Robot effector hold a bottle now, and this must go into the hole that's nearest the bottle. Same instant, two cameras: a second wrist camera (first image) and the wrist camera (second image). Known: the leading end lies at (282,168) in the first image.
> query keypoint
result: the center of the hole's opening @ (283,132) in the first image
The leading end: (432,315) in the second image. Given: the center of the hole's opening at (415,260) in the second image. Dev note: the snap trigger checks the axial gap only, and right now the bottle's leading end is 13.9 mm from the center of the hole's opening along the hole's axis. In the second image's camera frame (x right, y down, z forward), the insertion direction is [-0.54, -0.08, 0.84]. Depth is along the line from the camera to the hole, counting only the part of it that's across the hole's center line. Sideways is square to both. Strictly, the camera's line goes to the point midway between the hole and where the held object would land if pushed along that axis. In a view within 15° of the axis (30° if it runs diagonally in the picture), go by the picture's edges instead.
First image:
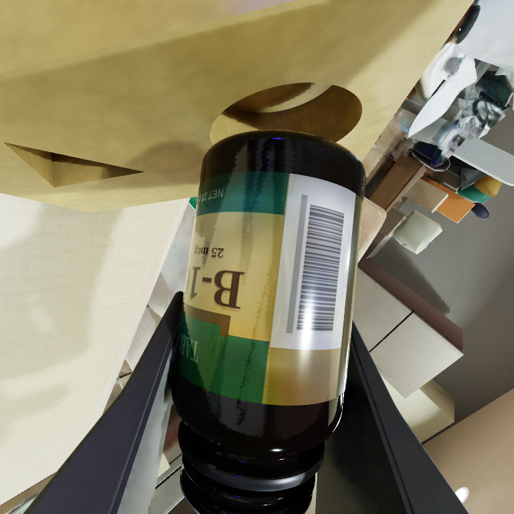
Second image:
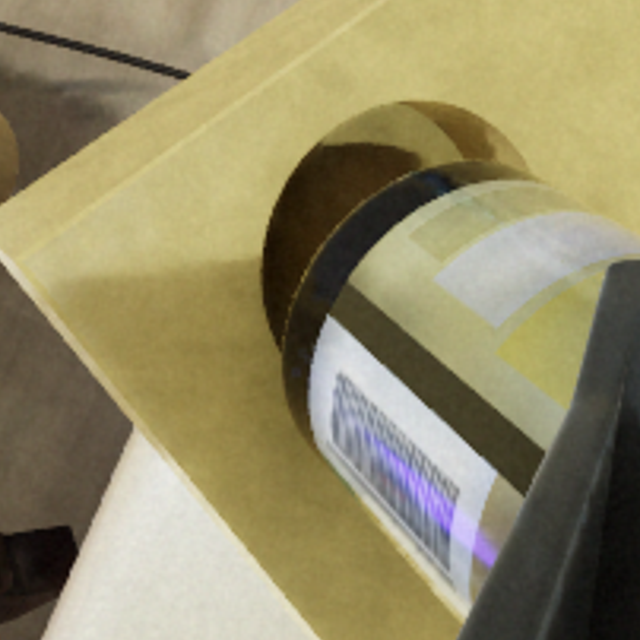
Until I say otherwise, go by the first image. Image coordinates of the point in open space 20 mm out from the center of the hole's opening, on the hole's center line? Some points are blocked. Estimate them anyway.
(290,193)
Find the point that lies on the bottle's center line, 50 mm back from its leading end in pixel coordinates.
(262,335)
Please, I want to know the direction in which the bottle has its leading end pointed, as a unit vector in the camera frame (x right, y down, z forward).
[0.12, -0.99, 0.08]
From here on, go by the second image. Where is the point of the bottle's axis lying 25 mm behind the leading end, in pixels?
(537,401)
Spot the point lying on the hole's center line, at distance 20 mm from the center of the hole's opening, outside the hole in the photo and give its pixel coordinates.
(484,283)
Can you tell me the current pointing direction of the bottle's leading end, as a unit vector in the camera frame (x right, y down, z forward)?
[-0.57, -0.31, 0.76]
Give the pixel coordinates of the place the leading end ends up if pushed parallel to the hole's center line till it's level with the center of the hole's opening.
(387,297)
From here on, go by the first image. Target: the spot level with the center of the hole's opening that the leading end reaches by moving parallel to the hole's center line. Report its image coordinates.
(277,123)
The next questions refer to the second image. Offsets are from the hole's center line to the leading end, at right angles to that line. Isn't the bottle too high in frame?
No
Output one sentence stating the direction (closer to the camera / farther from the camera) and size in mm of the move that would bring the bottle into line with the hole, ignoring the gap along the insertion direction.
Move it 2.3 mm farther from the camera.
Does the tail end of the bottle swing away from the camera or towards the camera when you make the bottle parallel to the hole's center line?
Towards
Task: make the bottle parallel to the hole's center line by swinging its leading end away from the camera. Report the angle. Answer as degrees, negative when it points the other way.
+8
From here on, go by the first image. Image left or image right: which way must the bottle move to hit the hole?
Image right
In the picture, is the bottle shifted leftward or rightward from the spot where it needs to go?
It's shifted leftward.
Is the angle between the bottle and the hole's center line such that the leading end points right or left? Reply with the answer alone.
Right
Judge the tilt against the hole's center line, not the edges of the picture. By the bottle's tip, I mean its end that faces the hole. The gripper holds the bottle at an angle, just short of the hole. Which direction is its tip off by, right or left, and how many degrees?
Right, 13 degrees
